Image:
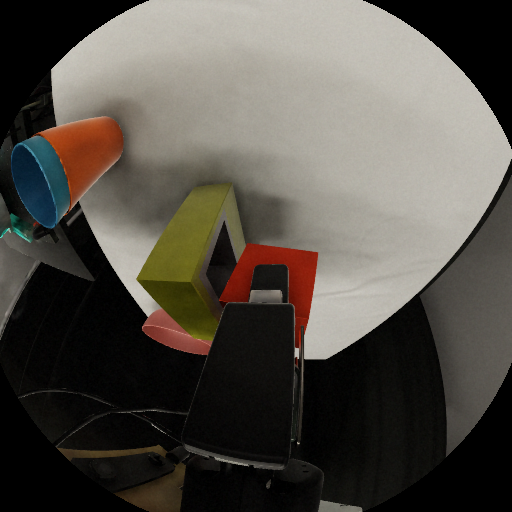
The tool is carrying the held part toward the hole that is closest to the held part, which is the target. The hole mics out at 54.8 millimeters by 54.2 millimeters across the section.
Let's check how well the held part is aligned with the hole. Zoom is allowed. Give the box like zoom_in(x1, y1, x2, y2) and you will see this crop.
zoom_in(140, 130, 390, 380)
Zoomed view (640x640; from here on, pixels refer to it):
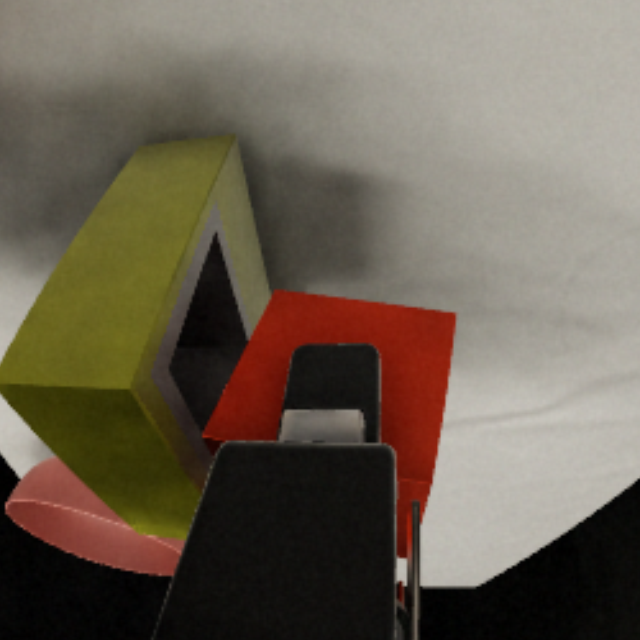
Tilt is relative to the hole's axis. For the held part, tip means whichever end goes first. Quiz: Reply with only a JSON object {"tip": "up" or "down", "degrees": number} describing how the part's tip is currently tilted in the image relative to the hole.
{"tip": "up", "degrees": 10}
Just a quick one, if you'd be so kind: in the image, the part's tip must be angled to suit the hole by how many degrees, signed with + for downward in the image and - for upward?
+10°
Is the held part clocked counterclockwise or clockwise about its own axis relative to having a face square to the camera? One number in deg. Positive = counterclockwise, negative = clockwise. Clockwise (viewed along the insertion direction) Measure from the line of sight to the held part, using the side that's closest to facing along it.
-31
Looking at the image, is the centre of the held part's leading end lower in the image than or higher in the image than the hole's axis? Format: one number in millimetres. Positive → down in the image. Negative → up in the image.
17.1
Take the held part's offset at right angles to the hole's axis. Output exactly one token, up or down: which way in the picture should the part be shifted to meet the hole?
up
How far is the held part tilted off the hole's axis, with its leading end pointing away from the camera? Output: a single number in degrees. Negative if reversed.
7
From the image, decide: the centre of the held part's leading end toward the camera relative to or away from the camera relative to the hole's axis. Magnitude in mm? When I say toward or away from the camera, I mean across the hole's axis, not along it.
Hard to tell from this view: somewhere between 2.0 mm toward and 9.0 mm away. A closer look or another angle would help.
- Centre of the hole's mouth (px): (218, 355)
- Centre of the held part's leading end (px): (258, 411)
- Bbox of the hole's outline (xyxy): [168, 229, 249, 475]
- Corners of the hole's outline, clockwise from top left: (216, 229), (249, 346), (224, 475), (168, 369)
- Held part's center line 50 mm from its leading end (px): (422, 442)
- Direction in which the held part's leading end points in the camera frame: [-0.95, -0.14, 0.29]
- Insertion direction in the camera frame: [-0.99, 0.02, 0.15]
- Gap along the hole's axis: 11.6 mm
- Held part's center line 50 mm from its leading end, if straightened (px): (423, 410)
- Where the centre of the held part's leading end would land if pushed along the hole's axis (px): (222, 410)
